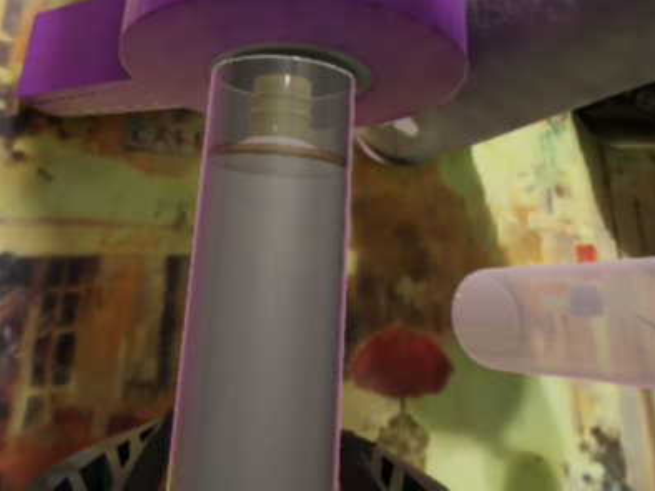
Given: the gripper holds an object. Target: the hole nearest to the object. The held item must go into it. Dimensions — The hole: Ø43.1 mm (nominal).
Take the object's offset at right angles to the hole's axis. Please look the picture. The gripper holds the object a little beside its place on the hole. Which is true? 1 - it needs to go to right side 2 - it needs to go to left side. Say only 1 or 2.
1
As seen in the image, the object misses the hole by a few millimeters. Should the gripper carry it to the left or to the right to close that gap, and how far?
To the right, 2 mm
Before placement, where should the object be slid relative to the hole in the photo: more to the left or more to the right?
It should be slid more to the right.
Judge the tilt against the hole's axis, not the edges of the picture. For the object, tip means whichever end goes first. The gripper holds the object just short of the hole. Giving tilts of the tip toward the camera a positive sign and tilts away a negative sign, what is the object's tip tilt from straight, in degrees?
+5.0°
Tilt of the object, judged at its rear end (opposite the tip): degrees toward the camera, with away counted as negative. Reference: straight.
-5.0°
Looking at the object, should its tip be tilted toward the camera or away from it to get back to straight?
away
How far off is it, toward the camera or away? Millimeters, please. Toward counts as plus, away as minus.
+5 mm
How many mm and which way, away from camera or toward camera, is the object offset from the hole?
5 mm toward the camera.
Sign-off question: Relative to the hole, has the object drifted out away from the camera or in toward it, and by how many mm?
In toward the camera, 5 mm
